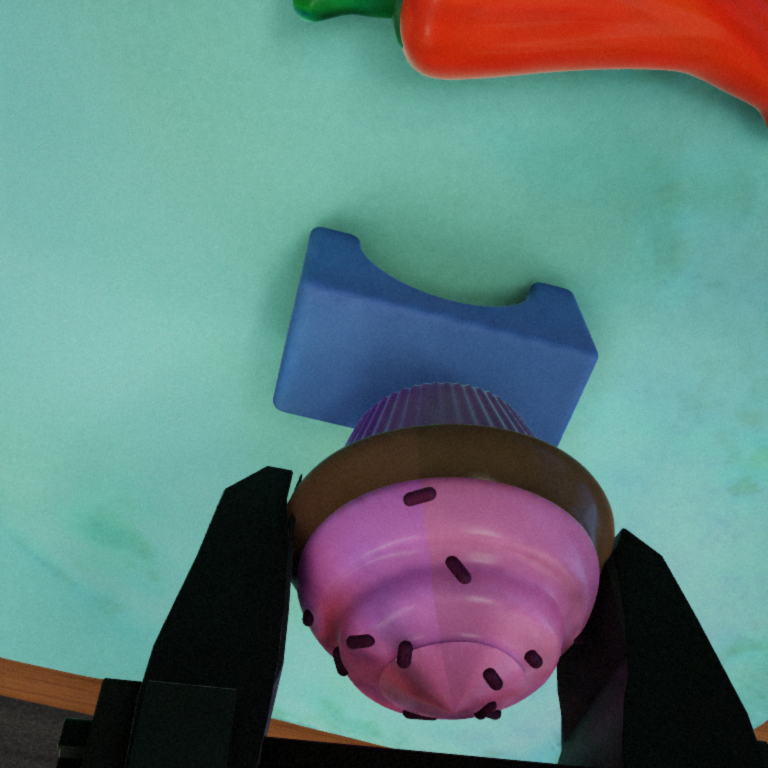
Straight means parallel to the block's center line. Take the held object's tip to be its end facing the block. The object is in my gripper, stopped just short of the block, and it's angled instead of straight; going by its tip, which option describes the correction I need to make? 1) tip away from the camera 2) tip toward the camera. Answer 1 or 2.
1
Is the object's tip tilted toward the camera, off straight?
Yes.
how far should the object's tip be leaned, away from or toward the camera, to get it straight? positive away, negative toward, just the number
+8.3°
